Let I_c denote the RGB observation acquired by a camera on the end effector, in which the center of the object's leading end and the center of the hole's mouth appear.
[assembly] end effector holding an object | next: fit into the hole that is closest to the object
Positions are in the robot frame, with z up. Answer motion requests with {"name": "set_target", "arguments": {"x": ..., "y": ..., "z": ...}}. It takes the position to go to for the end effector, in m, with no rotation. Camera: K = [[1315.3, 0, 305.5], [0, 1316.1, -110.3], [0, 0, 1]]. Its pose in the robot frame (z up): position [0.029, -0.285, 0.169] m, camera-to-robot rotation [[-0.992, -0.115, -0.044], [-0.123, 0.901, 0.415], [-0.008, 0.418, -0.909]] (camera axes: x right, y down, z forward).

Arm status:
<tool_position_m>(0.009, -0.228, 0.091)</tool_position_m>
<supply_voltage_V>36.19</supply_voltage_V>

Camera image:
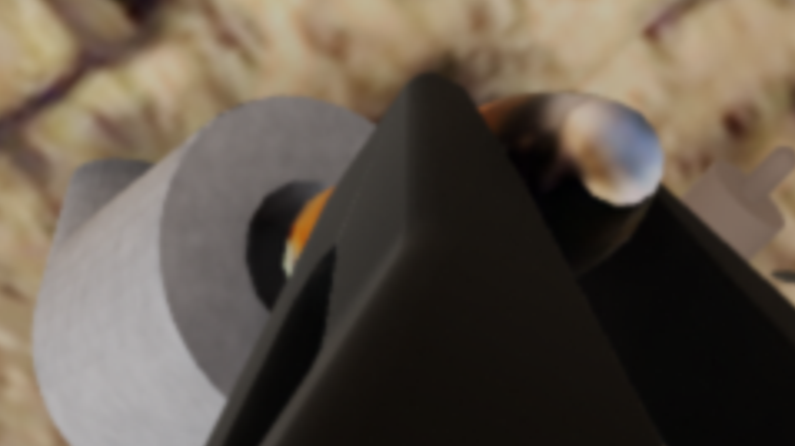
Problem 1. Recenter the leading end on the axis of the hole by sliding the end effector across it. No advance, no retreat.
{"name": "set_target", "arguments": {"x": 0.010, "y": -0.229, "z": 0.090}}

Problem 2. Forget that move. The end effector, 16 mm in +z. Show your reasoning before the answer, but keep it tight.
Now at (0.009, -0.228, 0.091)
Move by (0.000, 0.000, 0.016)
x: 0.009 + 0.000 = 0.009
y: -0.228 + 0.000 = -0.228
z: 0.091 + 0.016 = 0.107
Answer: {"name": "set_target", "arguments": {"x": 0.009, "y": -0.228, "z": 0.107}}
